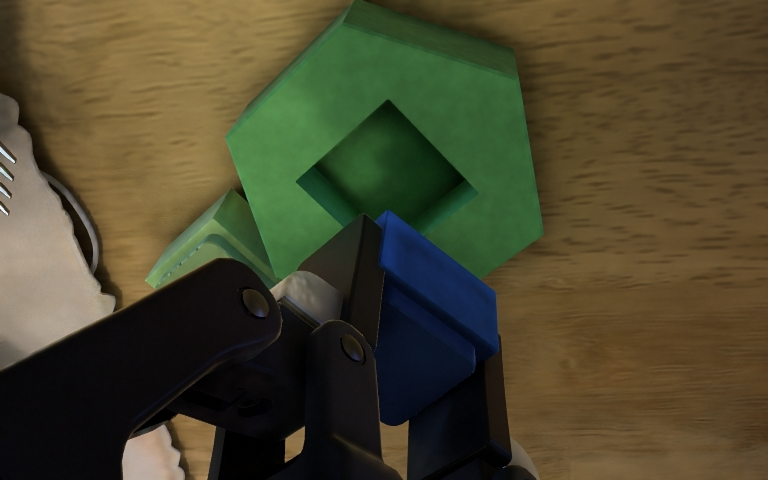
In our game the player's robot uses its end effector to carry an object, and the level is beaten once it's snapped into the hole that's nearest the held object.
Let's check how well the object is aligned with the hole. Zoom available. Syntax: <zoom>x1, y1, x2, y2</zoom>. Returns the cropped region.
<zoom>200, 60, 590, 450</zoom>
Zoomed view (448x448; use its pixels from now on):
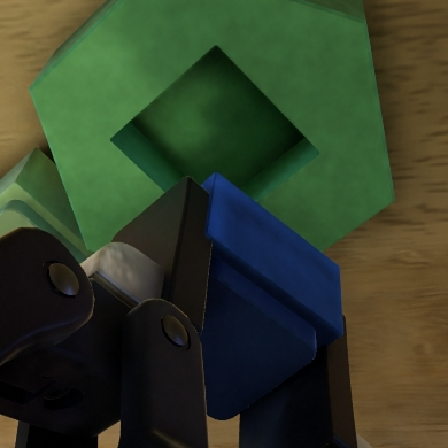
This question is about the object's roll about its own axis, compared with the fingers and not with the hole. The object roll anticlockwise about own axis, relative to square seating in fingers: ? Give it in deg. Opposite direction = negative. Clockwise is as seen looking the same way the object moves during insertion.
5
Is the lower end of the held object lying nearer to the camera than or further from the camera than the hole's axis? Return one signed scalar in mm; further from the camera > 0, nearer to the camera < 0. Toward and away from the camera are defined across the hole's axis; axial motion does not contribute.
10.9
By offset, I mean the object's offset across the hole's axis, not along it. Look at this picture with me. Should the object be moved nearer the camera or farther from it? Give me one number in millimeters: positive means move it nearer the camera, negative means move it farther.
+10.9 mm
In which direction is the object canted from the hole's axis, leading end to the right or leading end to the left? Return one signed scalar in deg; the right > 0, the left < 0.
-1
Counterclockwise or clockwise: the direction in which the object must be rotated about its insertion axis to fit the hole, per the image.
clockwise
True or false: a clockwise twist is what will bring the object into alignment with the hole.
True
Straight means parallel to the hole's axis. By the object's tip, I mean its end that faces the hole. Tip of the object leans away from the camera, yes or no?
No
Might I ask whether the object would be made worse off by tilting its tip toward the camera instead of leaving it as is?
Yes
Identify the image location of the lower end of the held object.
x=224, y=267
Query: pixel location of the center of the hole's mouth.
x=214, y=146
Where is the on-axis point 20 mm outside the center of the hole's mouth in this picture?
x=205, y=190
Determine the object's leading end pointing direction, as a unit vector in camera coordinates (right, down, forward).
[0.08, -0.57, 0.82]
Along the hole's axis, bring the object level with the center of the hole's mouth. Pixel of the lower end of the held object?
x=235, y=193
